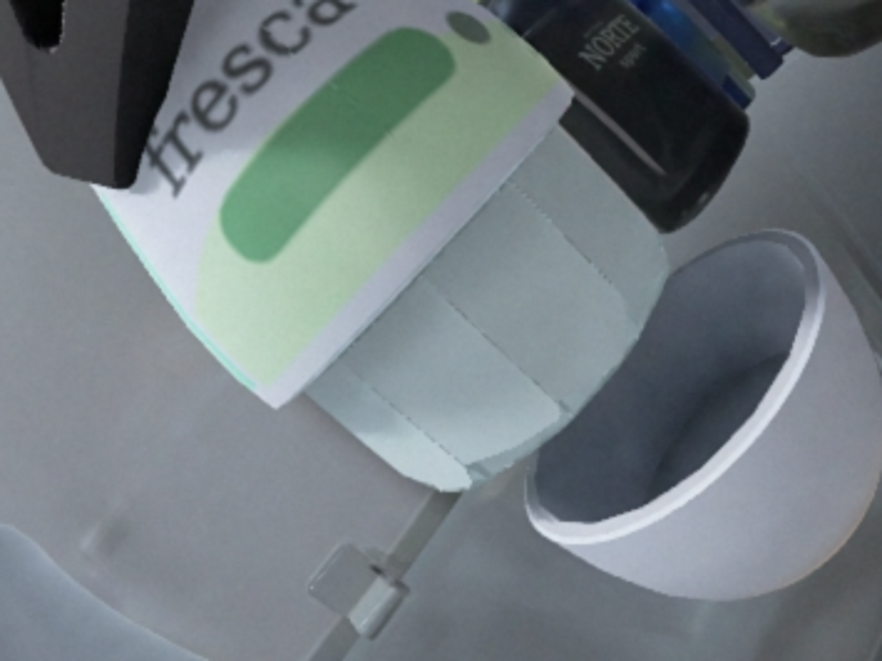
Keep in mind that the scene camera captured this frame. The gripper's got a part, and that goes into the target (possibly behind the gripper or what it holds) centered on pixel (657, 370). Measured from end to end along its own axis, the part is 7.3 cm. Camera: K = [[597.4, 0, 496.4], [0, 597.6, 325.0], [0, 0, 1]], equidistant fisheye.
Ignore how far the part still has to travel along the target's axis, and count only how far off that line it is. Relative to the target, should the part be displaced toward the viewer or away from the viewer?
Toward the viewer

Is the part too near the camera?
No

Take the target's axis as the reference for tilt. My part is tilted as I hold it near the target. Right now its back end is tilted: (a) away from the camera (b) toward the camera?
b

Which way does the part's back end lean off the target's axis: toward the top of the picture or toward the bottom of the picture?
up

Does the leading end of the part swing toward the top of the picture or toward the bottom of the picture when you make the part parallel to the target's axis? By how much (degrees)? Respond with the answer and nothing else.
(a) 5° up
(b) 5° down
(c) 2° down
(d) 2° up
d
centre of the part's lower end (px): (534, 355)
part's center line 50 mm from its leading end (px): (259, 95)
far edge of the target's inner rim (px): (608, 336)
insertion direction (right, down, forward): [0.74, 0.65, 0.19]
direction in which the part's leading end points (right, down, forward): [0.71, 0.67, 0.23]
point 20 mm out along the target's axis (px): (551, 271)
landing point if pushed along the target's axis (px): (604, 415)
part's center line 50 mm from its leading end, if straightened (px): (253, 109)
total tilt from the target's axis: 3°
